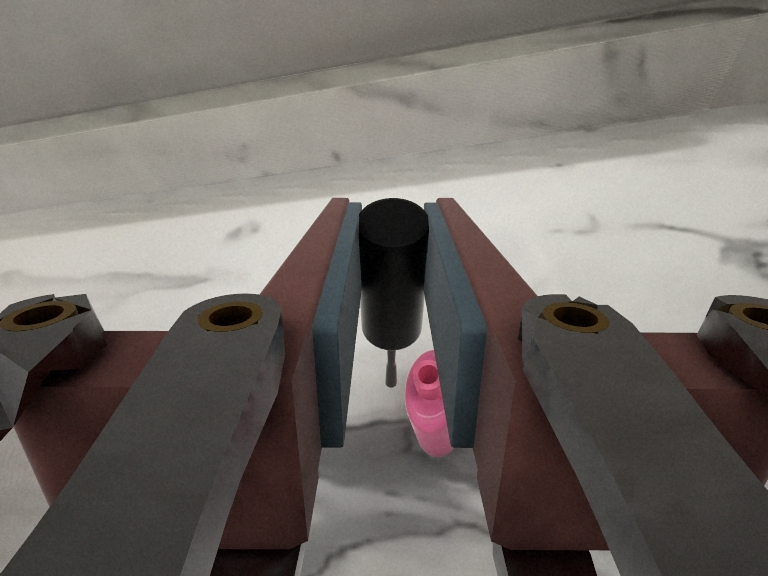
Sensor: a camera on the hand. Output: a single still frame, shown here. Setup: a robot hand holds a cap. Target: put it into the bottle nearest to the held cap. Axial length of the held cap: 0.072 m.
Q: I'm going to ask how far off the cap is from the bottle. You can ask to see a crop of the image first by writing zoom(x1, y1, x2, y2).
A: zoom(320, 310, 460, 450)
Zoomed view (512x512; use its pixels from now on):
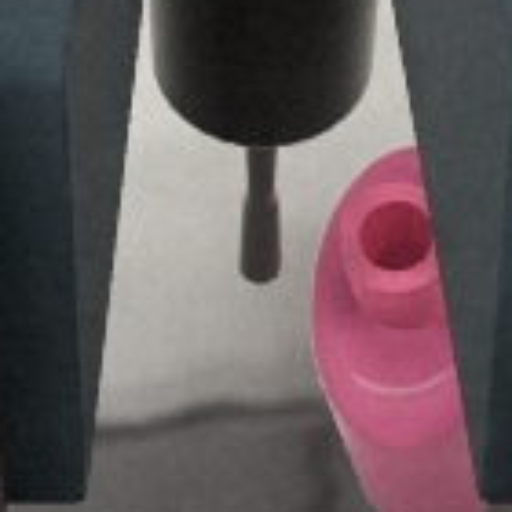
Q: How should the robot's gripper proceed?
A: Tilt the cap's upper end 11.5 deg left and 3.1 deg to the near side, pivoting on its lower end. Move the cap 12.8 mm right and 1.4 mm to the far side. Then push it straight in.
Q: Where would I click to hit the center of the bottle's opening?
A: (395, 235)
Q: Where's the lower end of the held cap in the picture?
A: (260, 264)
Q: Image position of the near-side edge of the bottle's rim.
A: (409, 269)
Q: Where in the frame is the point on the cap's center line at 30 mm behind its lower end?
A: (262, 80)
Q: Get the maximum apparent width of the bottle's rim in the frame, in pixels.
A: 75 px
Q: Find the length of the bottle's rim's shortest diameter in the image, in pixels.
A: 70 px
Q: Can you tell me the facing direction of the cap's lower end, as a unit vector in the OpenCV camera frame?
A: [0.01, 0.63, 0.77]
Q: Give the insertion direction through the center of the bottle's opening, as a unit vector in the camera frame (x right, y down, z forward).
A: [0.18, 0.54, 0.82]
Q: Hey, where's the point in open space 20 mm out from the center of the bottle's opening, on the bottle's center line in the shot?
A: (372, 147)
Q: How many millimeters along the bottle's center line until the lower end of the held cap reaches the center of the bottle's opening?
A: 8.0 mm
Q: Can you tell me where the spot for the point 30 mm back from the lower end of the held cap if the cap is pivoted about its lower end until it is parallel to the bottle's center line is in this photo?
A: (193, 120)
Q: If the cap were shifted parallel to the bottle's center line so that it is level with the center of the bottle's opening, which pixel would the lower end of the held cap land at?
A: (274, 295)
